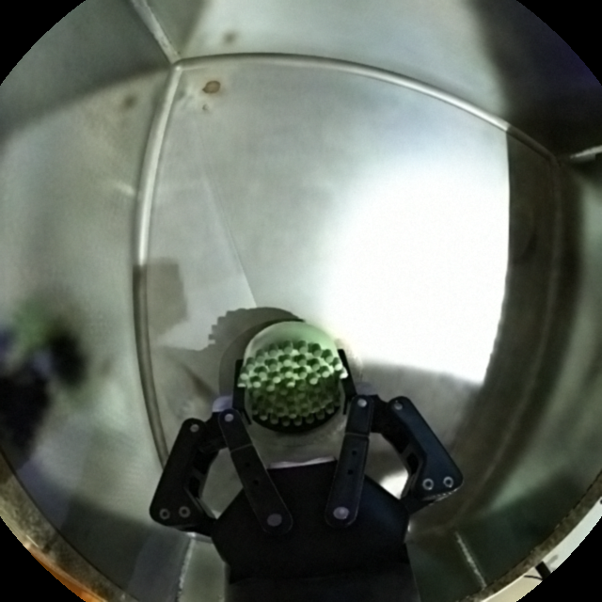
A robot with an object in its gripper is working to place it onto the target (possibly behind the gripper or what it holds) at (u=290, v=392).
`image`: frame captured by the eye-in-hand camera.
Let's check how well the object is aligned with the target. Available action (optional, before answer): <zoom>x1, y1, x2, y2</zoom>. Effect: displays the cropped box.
<zoom>140, 170, 480, 510</zoom>
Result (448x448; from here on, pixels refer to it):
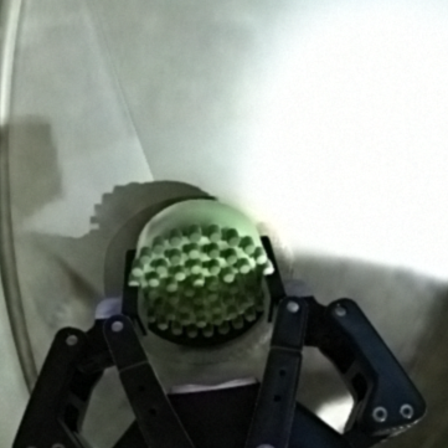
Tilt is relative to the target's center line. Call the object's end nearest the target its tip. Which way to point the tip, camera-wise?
Away from the camera.
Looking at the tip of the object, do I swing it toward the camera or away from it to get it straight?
Away
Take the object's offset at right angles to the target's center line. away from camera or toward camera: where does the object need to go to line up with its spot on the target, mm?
away from camera, 32.6 mm
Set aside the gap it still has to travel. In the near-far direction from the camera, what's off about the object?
It's too near the camera.
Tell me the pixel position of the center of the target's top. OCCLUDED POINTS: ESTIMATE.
(198, 292)
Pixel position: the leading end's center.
(199, 248)
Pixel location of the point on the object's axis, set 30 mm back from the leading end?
(202, 289)
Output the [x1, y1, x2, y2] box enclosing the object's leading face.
[141, 198, 256, 290]
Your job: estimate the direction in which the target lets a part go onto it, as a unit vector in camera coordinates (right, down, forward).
[-0.04, -0.17, 0.98]
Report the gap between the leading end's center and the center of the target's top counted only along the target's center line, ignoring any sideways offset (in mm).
11.3 mm
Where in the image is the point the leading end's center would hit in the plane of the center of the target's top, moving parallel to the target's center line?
(199, 240)
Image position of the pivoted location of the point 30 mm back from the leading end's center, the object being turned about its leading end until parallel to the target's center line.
(199, 276)
